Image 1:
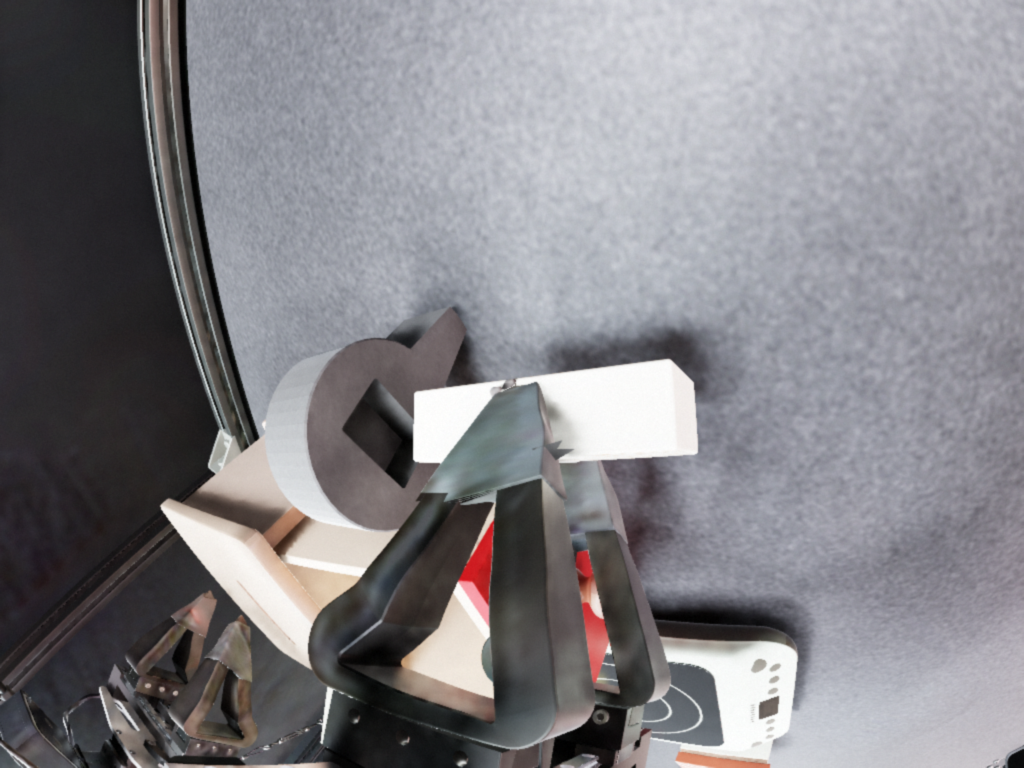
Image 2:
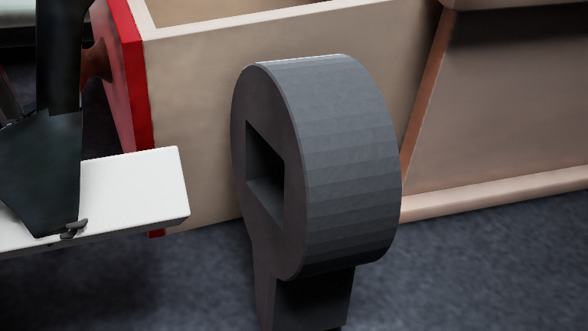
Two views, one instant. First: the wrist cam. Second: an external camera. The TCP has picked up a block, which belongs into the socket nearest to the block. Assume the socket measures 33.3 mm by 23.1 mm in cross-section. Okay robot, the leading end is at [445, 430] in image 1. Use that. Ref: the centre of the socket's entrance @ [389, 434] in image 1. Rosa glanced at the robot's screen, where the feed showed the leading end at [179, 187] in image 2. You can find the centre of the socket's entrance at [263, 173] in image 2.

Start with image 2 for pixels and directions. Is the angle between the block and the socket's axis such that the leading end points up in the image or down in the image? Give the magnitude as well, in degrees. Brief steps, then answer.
Leading end at [179, 187]
30 mm back along its center line: [75, 206]
If it were straight, that would be at [74, 204]
The difference has a component of 2.1 px down in the image
At about 3.54 px/mm, that's 2.1 / 3.54 = 0.6 mm
Its rear end leans asin(0.6 / 30) = 1° that way, so its leading end points up in the image
Answer: up, 1°
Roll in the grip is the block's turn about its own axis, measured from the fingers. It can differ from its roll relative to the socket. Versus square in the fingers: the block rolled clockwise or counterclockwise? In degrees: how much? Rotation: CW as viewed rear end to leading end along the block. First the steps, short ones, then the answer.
Across its leading end, its midline runs from [173, 153] to [186, 220]
Square in the fingers, that would run from [174, 153] to [184, 219]
So it's rolled about 19° counterclockwise
Answer: counterclockwise, 19°
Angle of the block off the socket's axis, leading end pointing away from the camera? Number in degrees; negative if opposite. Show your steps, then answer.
If it were straight, the block would be seen about 78° from end-on
It's seen about 84° from end-on
Its rear end leans 84 - 78 = 6° away from the camera, so its leading end points toward the camera
Answer: -6
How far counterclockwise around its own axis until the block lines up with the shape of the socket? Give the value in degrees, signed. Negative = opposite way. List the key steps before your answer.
Across its leading end, its midline runs from [173, 153] to [186, 220]
Matched to the socket, that would run from [175, 156] to [183, 216]
So it's rolled about 35° counterclockwise
Answer: -35
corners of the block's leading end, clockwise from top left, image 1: [413, 391], [473, 404], [473, 464], [412, 461]
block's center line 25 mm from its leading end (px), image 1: [515, 425]
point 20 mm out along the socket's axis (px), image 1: [429, 431]
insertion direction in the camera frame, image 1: [-0.81, 0.11, 0.58]
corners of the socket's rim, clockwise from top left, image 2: [245, 118], [284, 161], [283, 231], [245, 182]
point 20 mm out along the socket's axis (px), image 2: [200, 183]
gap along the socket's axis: 26.3 mm
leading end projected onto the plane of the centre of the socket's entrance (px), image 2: [263, 173]
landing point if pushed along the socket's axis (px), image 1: [390, 434]
